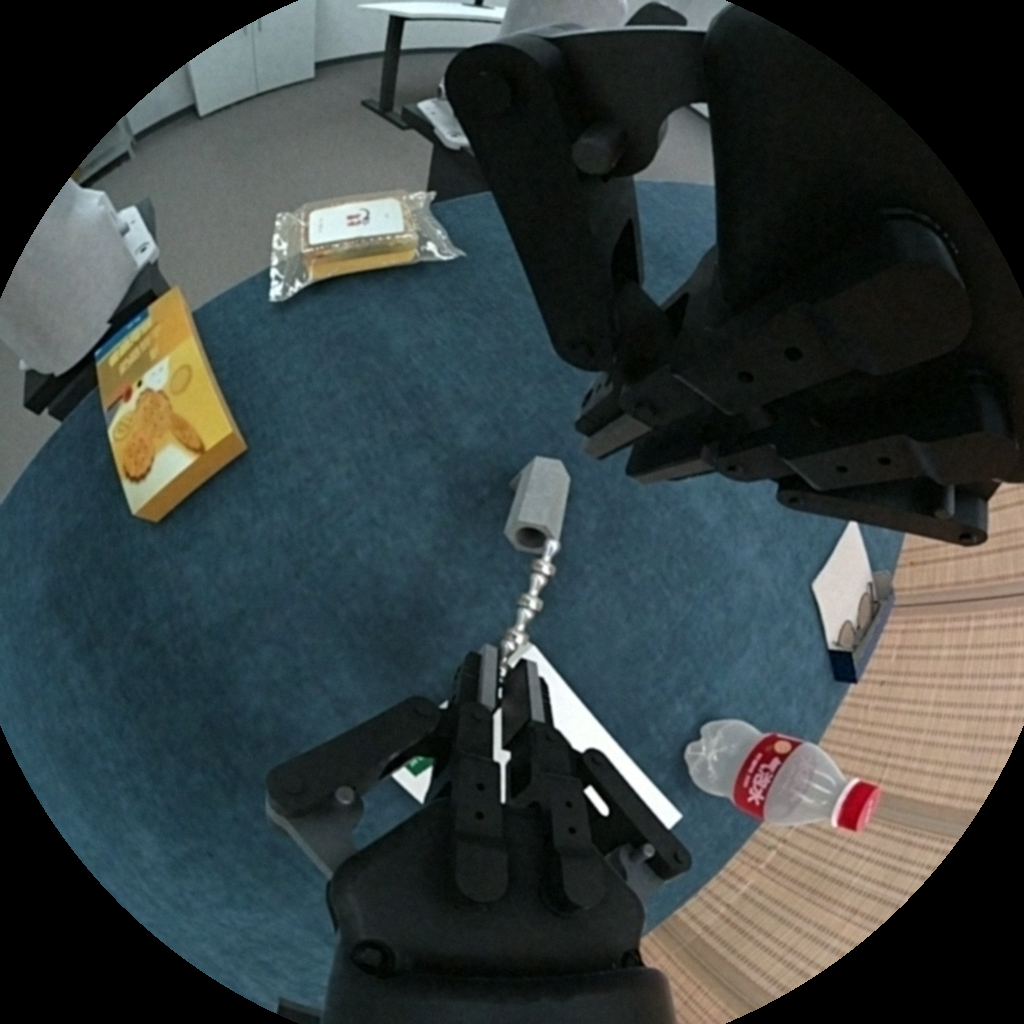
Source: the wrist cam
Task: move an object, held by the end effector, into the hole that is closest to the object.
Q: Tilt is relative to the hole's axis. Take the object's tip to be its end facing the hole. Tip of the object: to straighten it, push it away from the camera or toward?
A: Away
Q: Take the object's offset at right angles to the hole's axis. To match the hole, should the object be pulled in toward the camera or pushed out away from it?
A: Pushed out
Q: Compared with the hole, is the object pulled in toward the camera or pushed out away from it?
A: Pulled in
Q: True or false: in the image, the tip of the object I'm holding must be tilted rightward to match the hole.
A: False
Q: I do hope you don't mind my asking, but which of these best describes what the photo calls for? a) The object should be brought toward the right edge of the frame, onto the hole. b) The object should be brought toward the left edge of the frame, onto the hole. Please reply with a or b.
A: b
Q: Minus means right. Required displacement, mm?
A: 10.4 mm
